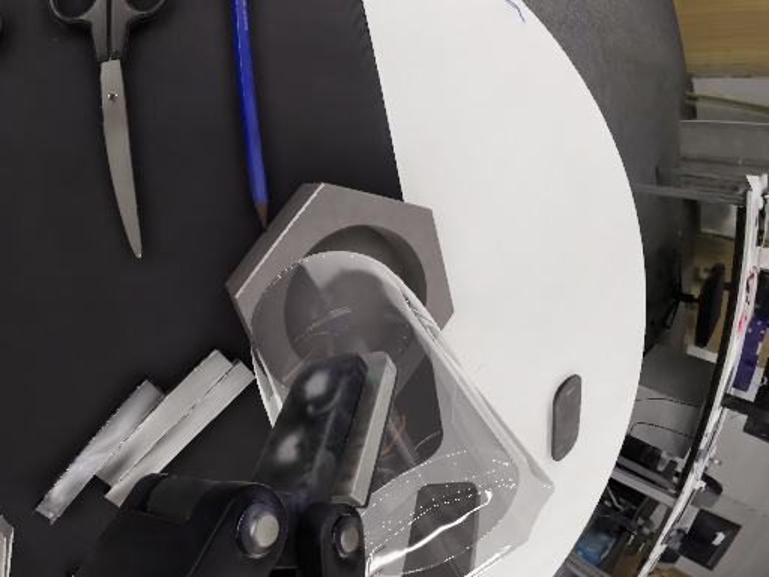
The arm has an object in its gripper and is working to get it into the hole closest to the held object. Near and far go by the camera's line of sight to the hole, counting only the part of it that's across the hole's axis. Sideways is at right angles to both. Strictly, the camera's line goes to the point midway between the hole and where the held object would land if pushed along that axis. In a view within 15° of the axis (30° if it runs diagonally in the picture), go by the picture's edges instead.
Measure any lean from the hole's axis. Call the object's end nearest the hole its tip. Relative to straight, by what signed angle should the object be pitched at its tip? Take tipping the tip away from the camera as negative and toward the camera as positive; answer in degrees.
+6°
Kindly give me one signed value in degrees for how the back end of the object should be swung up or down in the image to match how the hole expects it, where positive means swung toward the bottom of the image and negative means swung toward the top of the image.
-13°
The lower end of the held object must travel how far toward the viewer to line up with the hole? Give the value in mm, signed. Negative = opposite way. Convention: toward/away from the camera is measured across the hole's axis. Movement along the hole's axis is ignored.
-12.2
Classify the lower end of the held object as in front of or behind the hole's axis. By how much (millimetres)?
in front, 12.2 mm
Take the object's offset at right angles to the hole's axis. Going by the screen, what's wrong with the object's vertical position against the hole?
It's low
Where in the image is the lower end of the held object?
[333, 331]
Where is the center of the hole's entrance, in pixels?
[362, 306]
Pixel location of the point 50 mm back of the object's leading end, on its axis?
[364, 392]
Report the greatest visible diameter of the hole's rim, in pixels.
162 px
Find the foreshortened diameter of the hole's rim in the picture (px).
136 px
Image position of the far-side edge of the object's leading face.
[392, 366]
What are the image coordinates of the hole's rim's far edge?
[413, 339]
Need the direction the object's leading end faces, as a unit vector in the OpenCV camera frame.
[-0.33, -0.35, 0.88]
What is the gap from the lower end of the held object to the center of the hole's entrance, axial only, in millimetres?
9.6 mm
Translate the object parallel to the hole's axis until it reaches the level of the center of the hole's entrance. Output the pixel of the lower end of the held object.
[325, 325]
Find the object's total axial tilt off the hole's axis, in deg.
14°
